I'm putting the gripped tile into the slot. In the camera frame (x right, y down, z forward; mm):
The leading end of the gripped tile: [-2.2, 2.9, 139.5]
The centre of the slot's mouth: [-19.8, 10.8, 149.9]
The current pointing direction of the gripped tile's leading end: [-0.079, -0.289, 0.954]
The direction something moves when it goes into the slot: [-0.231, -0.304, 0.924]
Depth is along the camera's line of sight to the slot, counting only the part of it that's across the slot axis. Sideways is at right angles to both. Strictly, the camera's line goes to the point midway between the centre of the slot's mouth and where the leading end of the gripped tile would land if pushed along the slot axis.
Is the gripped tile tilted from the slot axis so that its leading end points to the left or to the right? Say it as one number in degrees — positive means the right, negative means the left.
7.7
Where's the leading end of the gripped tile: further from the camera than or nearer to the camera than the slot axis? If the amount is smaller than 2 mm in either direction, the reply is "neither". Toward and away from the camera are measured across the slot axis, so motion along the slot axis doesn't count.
Nearer
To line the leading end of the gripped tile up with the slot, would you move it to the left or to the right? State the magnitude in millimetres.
Left, 18 mm
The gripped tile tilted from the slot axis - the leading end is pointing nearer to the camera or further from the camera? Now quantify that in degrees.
Further, 4.6 degrees
